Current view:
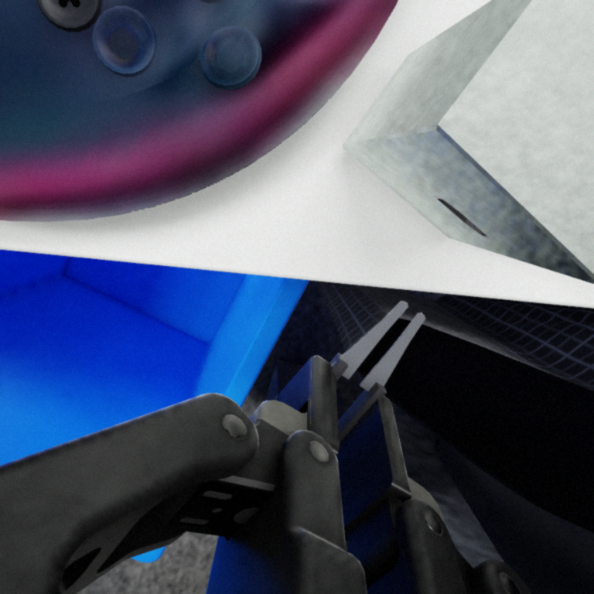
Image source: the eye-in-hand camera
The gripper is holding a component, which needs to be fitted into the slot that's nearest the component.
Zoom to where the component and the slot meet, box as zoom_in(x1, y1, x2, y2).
zoom_in(224, 130, 594, 500)
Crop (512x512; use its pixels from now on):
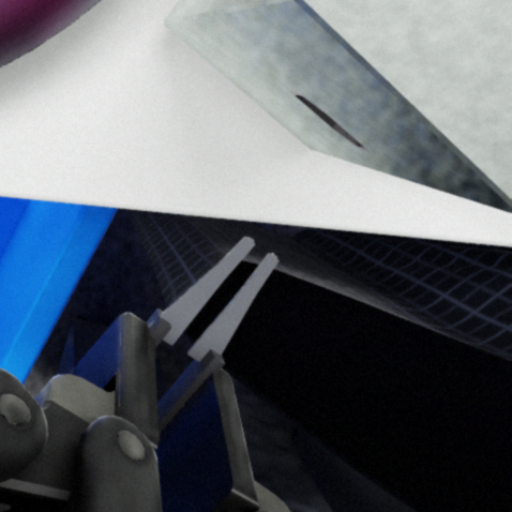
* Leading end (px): (263, 246)
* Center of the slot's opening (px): (329, 121)
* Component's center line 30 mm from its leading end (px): (173, 356)
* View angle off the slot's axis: 77°
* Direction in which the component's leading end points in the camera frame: [0.58, -0.79, -0.21]
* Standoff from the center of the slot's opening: 0.0278 m
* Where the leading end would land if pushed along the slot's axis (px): (354, 134)
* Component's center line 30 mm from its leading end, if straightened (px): (172, 358)

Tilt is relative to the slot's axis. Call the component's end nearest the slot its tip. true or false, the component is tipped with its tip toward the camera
true

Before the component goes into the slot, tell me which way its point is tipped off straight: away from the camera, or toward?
Toward

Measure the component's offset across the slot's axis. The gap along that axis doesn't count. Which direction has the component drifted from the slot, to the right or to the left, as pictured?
It has drifted to the right.

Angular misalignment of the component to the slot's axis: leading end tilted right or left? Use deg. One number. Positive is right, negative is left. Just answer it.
0

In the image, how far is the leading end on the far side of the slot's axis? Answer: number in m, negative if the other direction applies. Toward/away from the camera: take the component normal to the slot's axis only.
-0.0026

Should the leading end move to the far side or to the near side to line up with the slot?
Far side
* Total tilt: 4°
